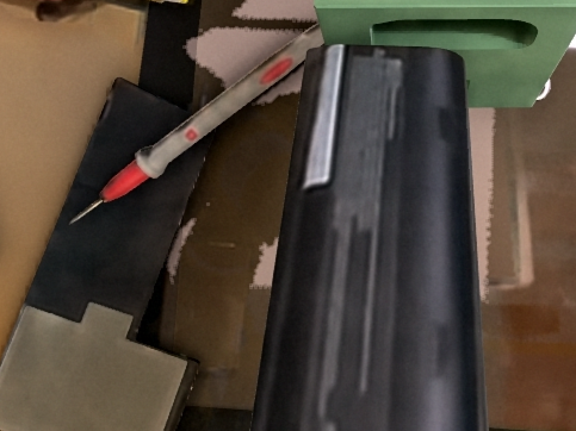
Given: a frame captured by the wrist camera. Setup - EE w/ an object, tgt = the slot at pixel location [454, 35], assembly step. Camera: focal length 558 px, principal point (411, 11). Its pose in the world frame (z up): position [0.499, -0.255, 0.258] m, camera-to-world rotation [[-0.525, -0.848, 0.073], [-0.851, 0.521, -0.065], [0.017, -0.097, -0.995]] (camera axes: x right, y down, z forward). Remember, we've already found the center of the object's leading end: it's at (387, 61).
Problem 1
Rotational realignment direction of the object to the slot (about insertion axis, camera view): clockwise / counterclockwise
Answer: counterclockwise
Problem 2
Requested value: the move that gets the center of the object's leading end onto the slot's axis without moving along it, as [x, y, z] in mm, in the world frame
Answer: [-6.5, -18.2, 9.1]
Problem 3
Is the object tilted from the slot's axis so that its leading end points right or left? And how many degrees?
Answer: right, 1 deg
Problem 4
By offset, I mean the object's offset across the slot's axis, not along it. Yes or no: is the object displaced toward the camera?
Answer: No
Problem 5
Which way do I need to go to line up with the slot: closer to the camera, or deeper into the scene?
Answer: Closer to the camera.
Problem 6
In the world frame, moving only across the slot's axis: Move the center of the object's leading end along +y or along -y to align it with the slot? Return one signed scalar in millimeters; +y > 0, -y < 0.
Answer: -18
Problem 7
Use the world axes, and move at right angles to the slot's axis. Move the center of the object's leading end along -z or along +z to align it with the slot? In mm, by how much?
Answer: +z, 9 mm
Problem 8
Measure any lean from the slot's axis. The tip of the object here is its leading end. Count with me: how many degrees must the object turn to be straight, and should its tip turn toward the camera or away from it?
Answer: 9 degrees, toward the camera.
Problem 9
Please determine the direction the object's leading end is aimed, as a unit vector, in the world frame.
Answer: [0.71, -0.46, -0.54]
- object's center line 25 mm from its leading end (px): (384, 140)
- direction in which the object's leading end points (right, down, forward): [0.01, -0.79, 0.62]
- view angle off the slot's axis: 64 deg
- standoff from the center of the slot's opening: 3 mm
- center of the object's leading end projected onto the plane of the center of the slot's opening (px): (387, 50)
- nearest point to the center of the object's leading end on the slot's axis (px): (454, 46)
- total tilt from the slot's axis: 9 deg
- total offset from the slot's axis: 21 mm
